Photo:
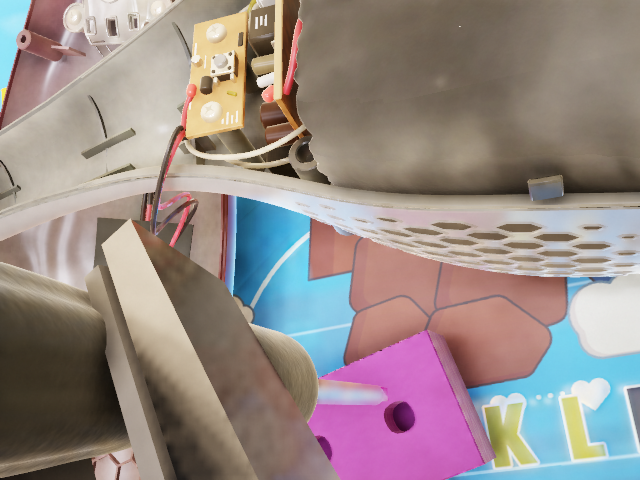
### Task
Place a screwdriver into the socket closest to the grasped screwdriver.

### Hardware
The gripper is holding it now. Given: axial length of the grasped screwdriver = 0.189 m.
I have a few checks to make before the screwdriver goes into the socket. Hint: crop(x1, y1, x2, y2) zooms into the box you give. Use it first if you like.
crop(340, 320, 470, 450)
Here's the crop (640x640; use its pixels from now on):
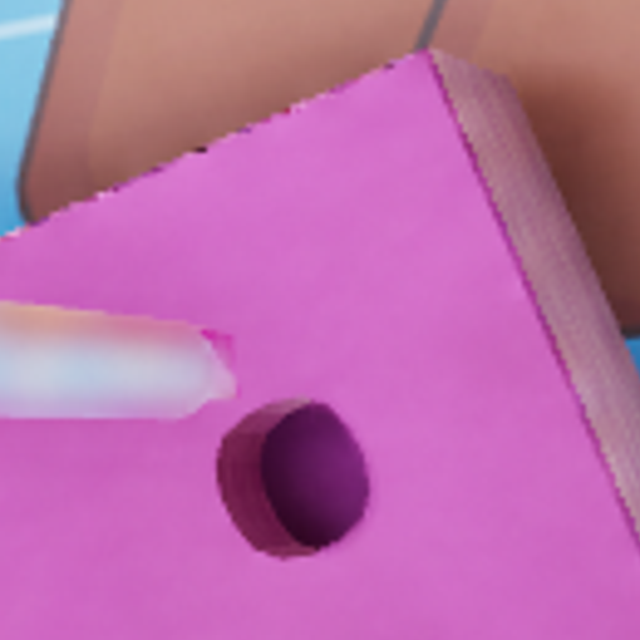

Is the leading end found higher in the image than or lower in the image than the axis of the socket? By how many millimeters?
6 mm higher

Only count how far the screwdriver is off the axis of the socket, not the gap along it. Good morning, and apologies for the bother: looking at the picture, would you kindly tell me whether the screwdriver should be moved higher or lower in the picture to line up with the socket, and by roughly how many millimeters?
Lower, by 6 mm

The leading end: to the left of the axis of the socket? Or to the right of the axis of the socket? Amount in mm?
3 mm right

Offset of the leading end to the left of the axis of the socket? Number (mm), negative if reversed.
-3

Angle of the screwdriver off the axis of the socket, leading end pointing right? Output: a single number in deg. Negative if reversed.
0

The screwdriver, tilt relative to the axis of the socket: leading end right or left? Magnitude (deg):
0°
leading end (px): [225, 372]
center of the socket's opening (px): [292, 477]
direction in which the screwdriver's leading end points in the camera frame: [0.34, 0.21, 0.92]
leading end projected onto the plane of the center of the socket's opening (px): [343, 373]
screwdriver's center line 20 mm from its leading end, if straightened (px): [113, 372]
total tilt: 1°
